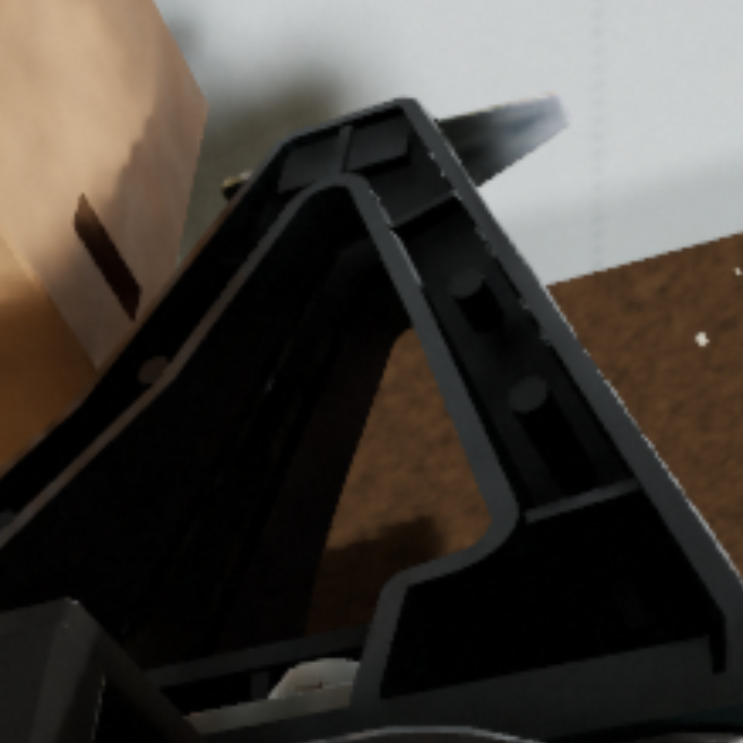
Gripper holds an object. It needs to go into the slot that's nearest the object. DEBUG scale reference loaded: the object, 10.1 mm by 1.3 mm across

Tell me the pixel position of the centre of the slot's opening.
[108, 258]

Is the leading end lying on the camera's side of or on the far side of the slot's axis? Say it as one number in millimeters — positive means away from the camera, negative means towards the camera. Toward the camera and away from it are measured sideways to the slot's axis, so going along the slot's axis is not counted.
2

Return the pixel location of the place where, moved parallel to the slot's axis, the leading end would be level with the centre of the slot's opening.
[113, 250]

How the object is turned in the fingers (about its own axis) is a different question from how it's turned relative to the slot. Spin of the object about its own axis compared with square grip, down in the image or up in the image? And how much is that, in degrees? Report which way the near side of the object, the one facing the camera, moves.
down, 1°

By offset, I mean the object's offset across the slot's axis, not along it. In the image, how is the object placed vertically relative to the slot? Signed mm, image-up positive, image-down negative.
+1 mm

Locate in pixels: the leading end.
[243, 221]

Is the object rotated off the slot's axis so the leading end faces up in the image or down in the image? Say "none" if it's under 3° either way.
down

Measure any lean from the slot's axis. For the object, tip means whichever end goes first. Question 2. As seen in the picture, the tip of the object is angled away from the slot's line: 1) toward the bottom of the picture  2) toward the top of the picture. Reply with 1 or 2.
1

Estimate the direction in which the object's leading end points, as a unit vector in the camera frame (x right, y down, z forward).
[-0.91, 0.32, 0.27]

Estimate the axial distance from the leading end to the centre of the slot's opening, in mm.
13 mm

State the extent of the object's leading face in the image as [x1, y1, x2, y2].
[218, 180, 267, 261]

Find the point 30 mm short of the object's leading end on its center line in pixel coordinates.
[549, 118]
